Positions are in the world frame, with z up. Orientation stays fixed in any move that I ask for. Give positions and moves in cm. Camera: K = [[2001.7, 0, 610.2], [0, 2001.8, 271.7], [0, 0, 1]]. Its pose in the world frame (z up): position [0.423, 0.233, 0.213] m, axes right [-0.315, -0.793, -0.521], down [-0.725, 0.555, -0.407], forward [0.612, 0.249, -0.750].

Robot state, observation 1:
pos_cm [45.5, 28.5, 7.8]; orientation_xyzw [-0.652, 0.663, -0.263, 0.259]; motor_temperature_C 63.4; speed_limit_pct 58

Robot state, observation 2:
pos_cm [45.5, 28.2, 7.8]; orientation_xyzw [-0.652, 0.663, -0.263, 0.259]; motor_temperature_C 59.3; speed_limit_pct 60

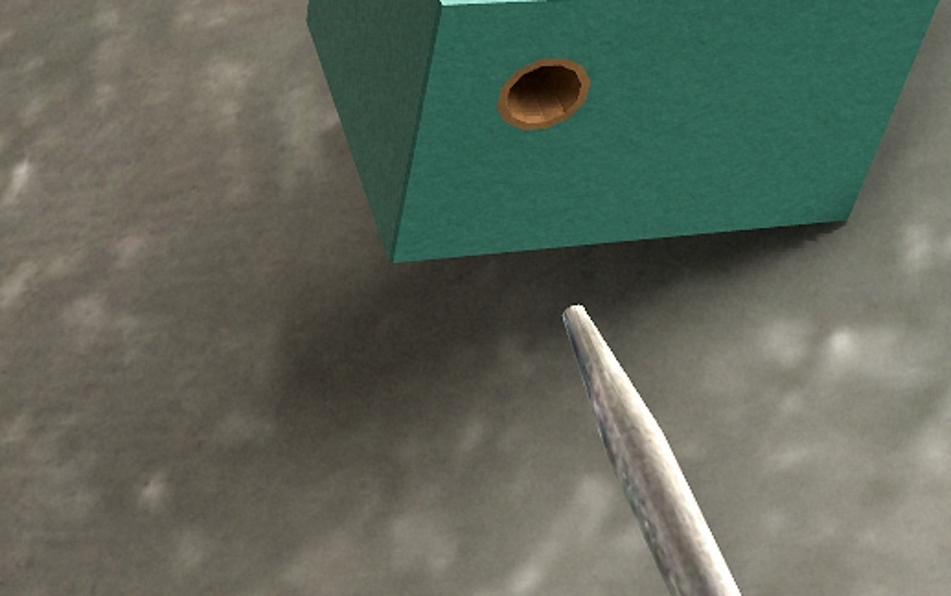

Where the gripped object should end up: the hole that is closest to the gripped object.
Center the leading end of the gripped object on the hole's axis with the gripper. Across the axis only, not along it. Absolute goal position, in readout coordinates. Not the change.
[45.5, 27.8, 7.4]
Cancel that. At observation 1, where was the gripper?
[45.5, 28.5, 7.8]
